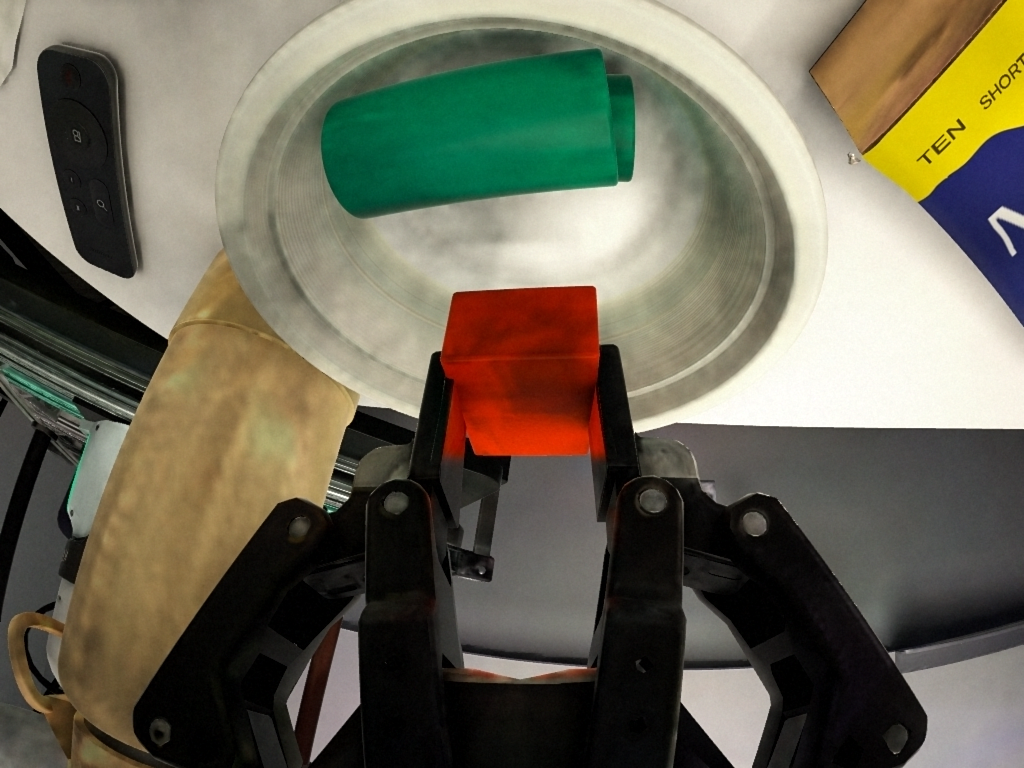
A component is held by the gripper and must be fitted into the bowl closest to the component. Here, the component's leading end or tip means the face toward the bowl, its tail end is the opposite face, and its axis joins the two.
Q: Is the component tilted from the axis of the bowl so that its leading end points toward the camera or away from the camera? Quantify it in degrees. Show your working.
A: If it were straight, the component would be seen about 54° from end-on
It's seen about 54° from end-on
Its tail end leans 54 - 54 = 0°
So: 0°
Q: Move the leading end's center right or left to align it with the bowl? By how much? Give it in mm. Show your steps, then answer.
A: Leading end at (529,349), bowl at (504,303)
Gap along the axis ≈ 3.4 mm
Pushed straight in, it lands at (530,339)
Its miss has a component of 31.3 px right
Scale that way ≈ 3.88 px/mm
Offset = 31.3 / 3.88 = 8.1 mm
So: left, 8.1 mm
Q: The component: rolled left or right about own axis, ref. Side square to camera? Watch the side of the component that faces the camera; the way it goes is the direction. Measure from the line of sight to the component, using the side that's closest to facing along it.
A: left
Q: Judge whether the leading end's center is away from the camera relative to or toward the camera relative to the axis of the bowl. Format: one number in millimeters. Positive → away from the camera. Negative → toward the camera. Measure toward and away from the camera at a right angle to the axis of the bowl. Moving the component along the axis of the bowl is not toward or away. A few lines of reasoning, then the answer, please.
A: Leading end at (529,349), bowl at (504,303)
Gap along the axis ≈ 3.4 mm
Pushed straight in, it lands at (530,339)
Its miss has a component of 31.4 px away from the camera
Scale that way ≈ 2.42 px/mm
Offset = 31.4 / 2.42 = 13.0 mm
So: +13.0
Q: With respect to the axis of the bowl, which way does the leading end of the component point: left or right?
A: left
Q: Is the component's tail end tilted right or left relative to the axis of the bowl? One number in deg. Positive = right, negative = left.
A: +4
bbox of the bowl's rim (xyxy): [243, 18, 792, 431]
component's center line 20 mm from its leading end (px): (525,416)
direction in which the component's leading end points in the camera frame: [0.06, -0.84, 0.53]
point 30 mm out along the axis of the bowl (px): (485,409)
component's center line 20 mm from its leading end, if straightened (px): (520,416)
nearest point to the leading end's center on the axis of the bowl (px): (502,314)
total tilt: 4°
